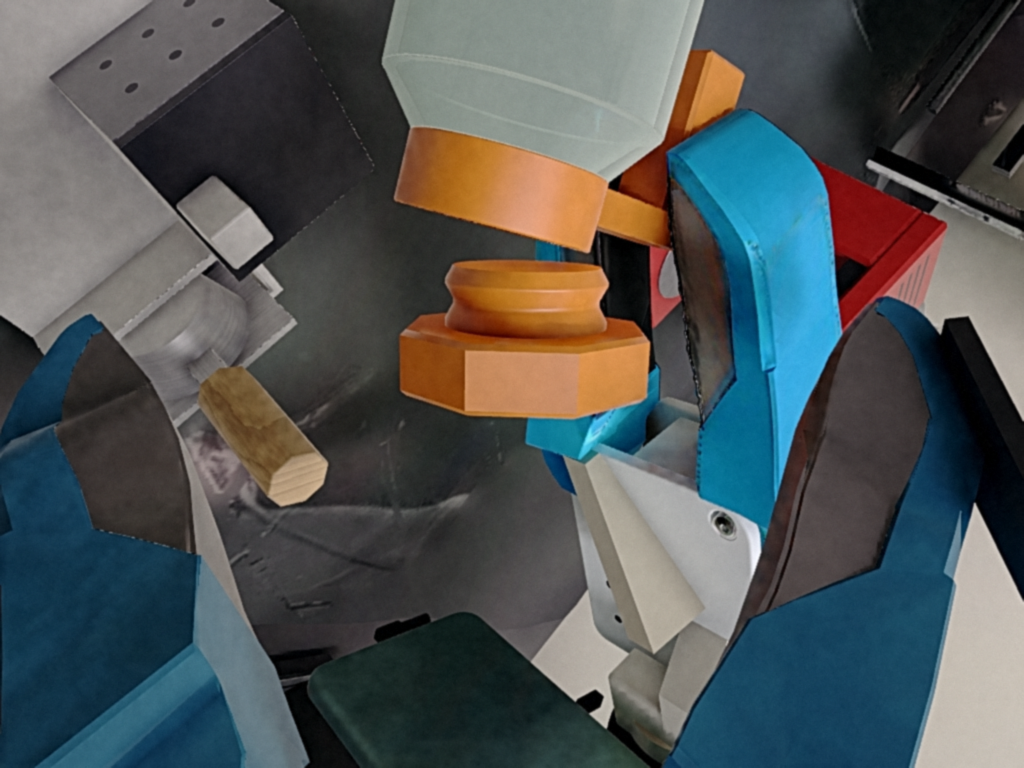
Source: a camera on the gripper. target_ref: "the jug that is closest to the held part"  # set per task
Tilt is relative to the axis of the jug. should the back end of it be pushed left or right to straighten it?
left
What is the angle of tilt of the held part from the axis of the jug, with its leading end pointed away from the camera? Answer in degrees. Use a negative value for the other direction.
-2.5
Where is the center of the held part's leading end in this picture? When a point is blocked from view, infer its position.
(527, 265)
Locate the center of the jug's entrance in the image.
(492, 227)
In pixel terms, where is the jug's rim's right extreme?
(568, 247)
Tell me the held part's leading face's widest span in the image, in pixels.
157 px
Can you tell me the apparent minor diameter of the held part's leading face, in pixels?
12 px
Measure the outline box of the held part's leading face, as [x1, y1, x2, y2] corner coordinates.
[448, 259, 605, 272]
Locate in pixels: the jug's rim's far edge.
(493, 227)
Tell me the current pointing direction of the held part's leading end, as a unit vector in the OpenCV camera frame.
[0.02, -0.97, -0.23]
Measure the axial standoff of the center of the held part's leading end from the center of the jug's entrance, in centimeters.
0.52 cm
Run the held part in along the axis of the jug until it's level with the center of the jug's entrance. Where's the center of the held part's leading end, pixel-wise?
(534, 238)
